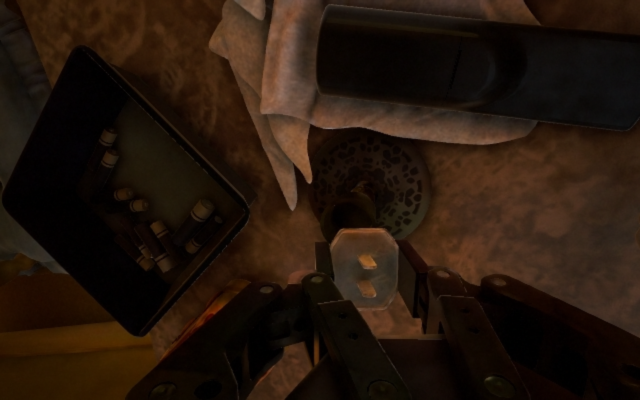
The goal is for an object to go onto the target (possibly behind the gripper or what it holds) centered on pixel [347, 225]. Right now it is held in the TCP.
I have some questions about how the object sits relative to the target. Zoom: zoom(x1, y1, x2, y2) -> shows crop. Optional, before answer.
zoom(280, 160, 470, 350)
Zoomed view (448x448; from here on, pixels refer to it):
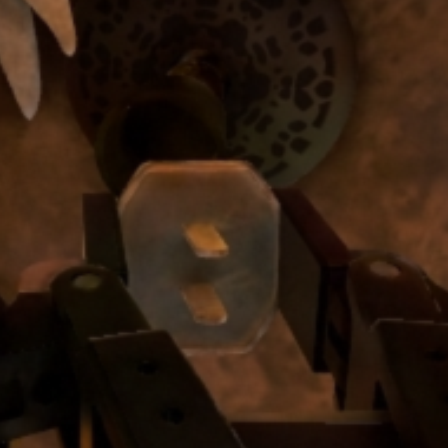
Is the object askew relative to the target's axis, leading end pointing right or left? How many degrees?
13° left
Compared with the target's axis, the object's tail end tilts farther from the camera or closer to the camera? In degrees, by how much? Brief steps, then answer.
Leading end at (194, 255)
10 mm back along its center line: (204, 271)
If it were straight, that would be at (188, 278)
The difference has a component of 10.8 px closer to the camera
At about 4.62 px/mm, that's 10.8 / 4.62 = 2.3 mm
Its tail end leans asin(2.3 / 10) = 13° that way, so its leading end points farther from the camera
Answer: 13° closer
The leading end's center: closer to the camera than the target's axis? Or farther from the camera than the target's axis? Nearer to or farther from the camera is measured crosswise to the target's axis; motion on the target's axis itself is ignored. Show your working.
Leading end at (194, 255), target at (159, 155)
Gap along the axis ≈ 15.8 mm
Pushed straight on, it lands at (203, 224)
Its miss has a component of 47.9 px farther from the camera
Scale that way ≈ 4.14 px/mm
Offset = 47.9 / 4.14 = 11.6 mm
Answer: Farther
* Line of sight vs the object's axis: 20°
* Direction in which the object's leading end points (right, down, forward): [-0.05, -0.11, 0.99]
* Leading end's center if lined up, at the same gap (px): (146, 180)
